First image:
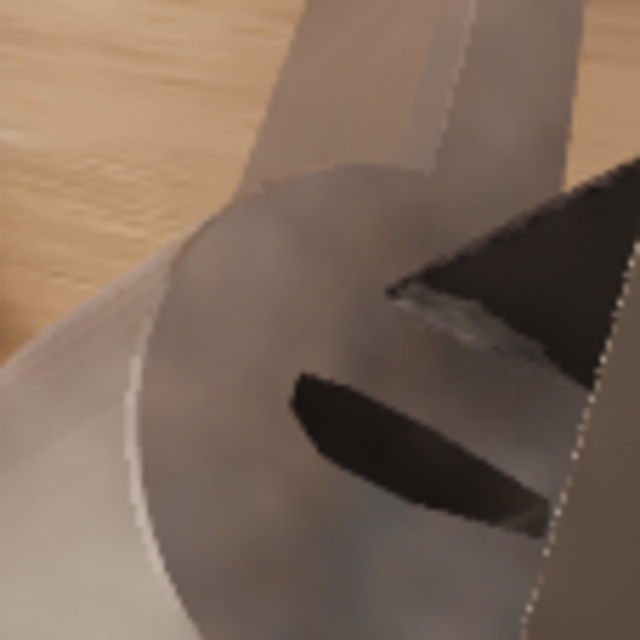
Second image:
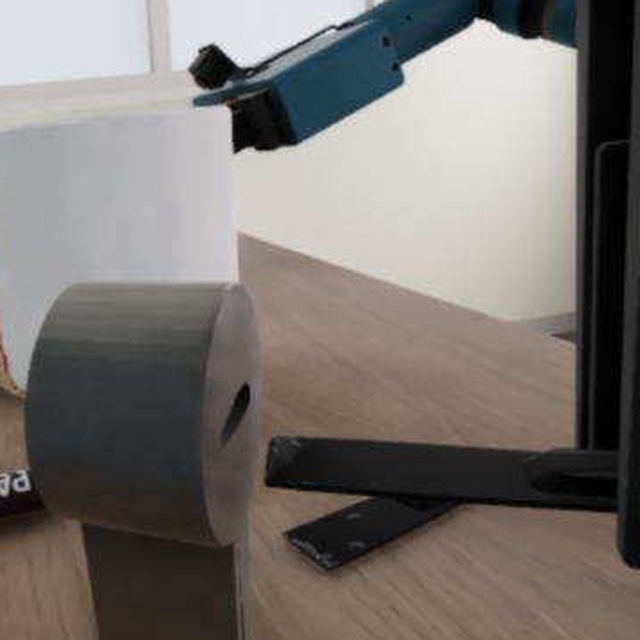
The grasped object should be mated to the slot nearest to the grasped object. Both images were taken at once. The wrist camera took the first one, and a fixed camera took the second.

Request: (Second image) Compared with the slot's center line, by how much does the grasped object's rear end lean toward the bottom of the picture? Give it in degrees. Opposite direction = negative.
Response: -3.3

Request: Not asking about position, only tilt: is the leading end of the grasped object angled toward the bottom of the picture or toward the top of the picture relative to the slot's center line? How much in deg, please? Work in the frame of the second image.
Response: down, 3.3°

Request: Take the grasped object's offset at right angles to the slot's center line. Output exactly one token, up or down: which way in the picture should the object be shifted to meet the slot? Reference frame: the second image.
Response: up

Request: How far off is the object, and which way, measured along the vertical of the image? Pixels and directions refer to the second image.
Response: 6.1 mm toward the bottom

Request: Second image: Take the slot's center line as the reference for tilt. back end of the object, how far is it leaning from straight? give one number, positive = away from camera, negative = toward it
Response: -1.7°

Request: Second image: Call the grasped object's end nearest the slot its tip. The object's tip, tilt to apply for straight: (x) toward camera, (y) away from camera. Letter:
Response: x

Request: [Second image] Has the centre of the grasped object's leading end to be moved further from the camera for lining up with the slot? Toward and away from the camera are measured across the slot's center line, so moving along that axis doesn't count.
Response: no

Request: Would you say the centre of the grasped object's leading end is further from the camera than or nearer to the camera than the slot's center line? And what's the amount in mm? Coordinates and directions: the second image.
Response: further, 2.6 mm

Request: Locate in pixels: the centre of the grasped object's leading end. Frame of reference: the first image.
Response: (482, 348)

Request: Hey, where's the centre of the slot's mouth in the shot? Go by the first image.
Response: (421, 465)

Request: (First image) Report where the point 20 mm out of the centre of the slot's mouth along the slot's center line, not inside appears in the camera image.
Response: (623, 358)

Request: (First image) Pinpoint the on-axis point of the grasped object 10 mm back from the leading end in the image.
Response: (578, 303)

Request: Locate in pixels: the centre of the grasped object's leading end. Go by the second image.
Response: (263, 457)

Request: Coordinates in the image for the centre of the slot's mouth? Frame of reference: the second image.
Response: (236, 411)

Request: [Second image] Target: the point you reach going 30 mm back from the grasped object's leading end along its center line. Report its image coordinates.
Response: (510, 472)

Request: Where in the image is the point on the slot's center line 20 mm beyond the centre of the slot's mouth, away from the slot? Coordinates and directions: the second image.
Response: (390, 425)

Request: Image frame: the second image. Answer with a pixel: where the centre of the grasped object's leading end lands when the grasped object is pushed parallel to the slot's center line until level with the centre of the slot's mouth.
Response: (238, 454)

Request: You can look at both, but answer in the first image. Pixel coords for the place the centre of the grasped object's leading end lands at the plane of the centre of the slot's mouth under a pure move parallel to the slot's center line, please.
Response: (449, 366)
